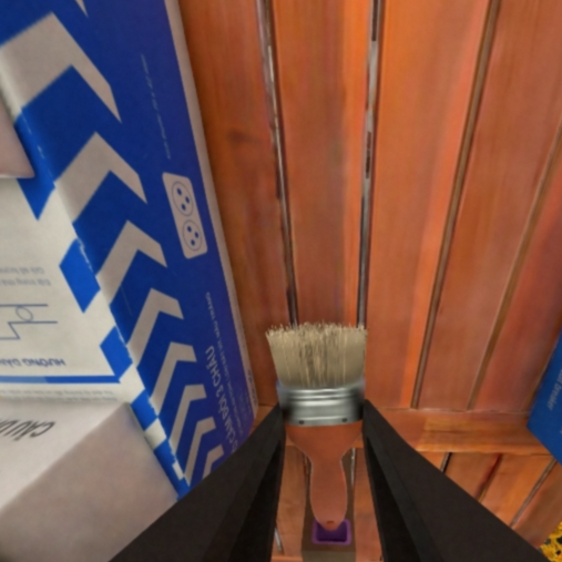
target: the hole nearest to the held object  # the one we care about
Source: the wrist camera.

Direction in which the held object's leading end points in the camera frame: [0.04, 0.87, 0.49]
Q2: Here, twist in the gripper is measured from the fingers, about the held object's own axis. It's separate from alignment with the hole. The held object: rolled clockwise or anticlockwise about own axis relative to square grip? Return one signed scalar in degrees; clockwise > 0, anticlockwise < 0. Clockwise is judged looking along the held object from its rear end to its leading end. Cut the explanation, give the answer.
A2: 0
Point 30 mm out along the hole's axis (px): [330, 507]
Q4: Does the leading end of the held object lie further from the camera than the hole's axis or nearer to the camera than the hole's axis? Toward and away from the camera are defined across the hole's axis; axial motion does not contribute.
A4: Further
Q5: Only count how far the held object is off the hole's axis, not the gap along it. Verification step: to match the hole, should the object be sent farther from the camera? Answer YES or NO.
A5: NO
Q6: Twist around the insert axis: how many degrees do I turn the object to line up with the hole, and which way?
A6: 4°, clockwise
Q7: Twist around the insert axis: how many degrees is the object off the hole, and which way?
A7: 4°, counterclockwise
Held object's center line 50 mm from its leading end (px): [328, 488]
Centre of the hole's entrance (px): [331, 530]
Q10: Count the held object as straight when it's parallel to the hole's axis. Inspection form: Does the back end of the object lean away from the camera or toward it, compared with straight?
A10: The back end leans 4° toward the camera.
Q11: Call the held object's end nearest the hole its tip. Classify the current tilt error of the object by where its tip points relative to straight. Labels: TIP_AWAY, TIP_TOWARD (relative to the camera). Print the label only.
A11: TIP_AWAY
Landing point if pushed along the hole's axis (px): [330, 525]
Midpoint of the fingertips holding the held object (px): [323, 410]
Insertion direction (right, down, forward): [0.04, 0.90, 0.43]
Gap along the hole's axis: 2 mm
